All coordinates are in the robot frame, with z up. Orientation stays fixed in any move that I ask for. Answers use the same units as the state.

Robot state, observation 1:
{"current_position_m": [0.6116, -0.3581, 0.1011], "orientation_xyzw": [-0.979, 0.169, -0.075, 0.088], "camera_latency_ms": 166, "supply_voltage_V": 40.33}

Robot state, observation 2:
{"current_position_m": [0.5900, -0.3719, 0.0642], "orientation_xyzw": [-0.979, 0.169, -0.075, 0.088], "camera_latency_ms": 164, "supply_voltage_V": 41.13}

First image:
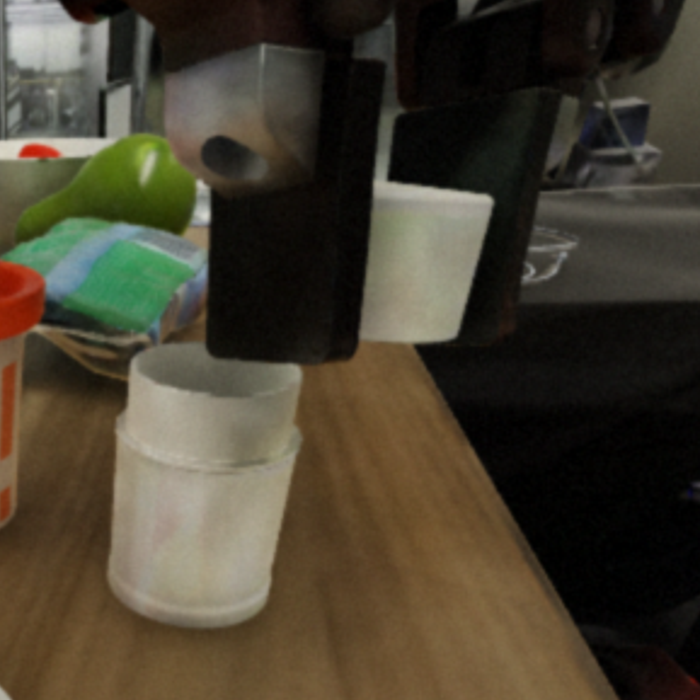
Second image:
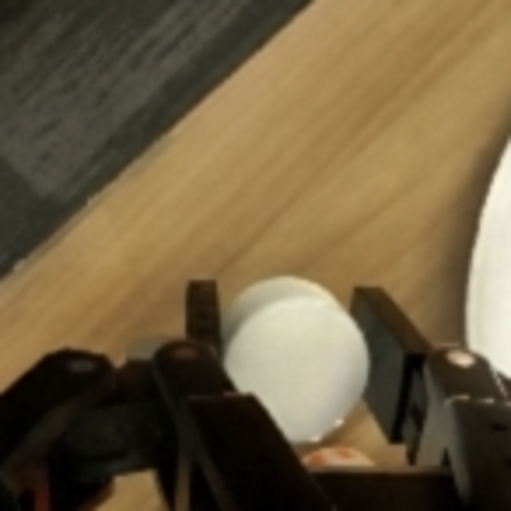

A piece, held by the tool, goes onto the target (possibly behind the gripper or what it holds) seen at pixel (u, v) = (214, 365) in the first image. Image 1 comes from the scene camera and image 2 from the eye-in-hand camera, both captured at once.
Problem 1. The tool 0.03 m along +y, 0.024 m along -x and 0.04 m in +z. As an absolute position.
[0.5660, -0.3419, 0.1042]

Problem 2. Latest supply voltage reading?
41.13 V
